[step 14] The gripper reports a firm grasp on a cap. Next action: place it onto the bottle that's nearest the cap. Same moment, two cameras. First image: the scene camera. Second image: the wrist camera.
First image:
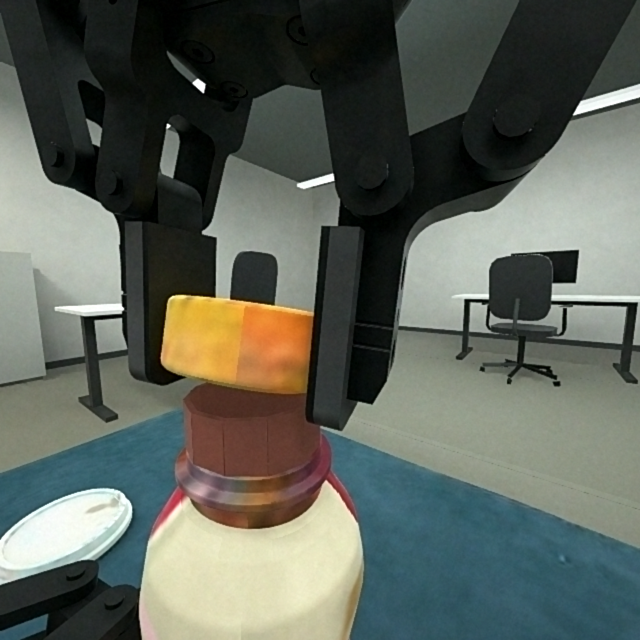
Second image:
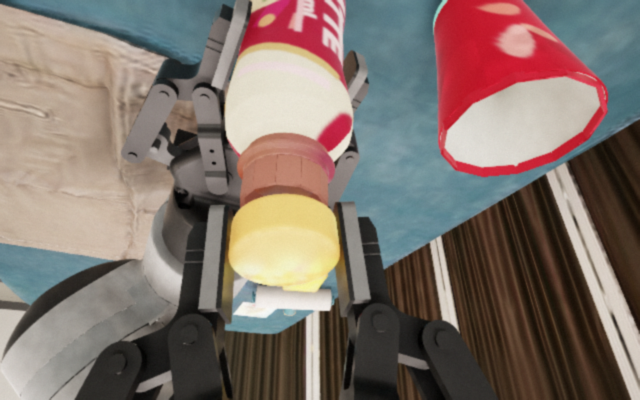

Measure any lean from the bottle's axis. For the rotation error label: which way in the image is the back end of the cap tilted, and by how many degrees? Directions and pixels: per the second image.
Right, 5°

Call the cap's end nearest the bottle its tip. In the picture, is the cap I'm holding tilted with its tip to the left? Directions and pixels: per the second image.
Yes

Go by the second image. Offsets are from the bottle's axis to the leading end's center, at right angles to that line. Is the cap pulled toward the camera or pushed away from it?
pushed

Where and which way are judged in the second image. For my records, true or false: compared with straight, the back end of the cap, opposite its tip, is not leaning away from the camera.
True

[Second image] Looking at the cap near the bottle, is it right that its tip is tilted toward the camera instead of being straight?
No

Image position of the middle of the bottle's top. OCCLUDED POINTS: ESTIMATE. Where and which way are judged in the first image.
(255, 390)

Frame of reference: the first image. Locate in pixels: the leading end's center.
(251, 374)

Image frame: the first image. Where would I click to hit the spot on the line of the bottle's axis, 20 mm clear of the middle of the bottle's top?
(252, 311)

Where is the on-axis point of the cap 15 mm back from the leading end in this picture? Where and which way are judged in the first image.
(259, 312)

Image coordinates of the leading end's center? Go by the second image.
(285, 223)

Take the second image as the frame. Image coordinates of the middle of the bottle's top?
(283, 207)

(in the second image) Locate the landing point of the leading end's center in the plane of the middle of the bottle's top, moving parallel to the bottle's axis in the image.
(286, 211)

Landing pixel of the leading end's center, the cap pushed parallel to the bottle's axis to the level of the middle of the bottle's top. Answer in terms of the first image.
(252, 394)
